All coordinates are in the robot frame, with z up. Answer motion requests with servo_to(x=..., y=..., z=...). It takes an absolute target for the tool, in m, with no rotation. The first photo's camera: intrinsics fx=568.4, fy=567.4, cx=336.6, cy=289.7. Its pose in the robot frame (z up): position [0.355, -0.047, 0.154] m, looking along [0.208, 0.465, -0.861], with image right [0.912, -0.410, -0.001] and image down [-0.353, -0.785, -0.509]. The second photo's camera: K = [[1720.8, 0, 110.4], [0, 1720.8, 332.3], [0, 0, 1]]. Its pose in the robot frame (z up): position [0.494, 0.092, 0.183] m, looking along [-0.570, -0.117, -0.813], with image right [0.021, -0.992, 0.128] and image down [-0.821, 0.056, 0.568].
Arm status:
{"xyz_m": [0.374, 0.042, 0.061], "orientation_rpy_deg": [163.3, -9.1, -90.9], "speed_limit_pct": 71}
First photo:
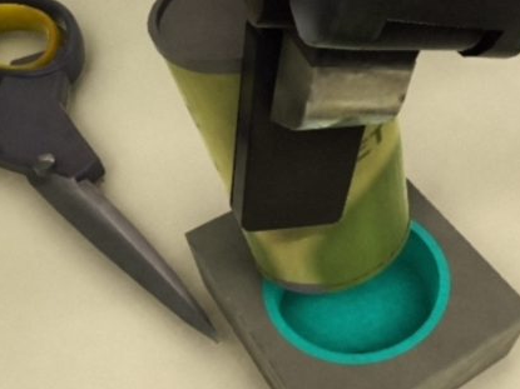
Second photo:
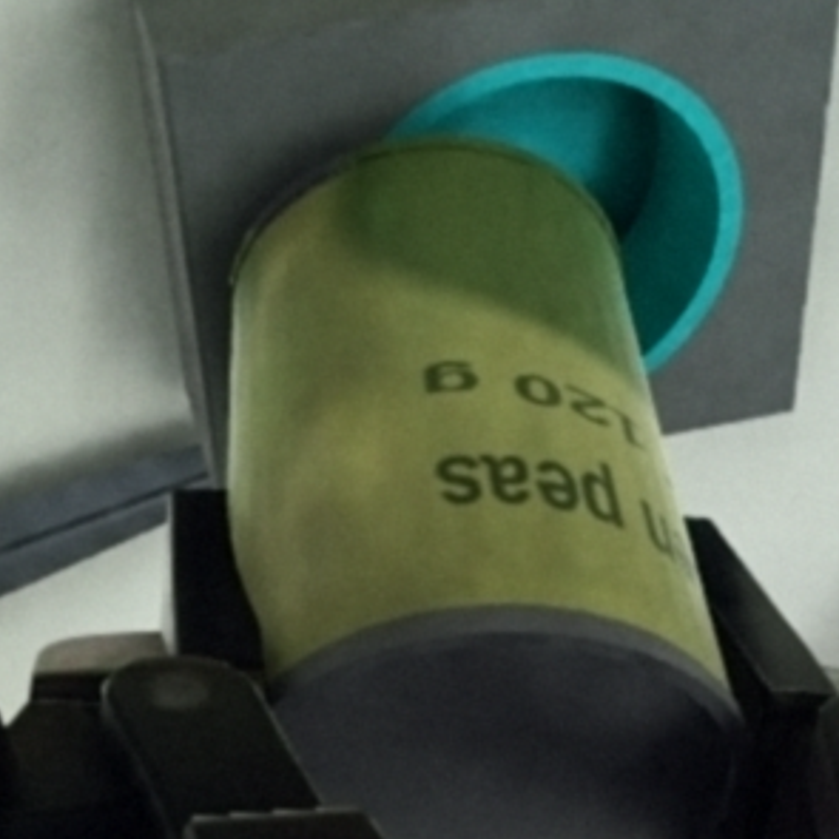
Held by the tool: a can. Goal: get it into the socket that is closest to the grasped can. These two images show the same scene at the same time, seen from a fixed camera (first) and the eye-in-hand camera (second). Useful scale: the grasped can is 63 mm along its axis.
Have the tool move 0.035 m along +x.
servo_to(x=0.409, y=0.042, z=0.061)
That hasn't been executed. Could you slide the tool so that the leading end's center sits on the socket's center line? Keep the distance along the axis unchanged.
servo_to(x=0.375, y=0.028, z=0.061)
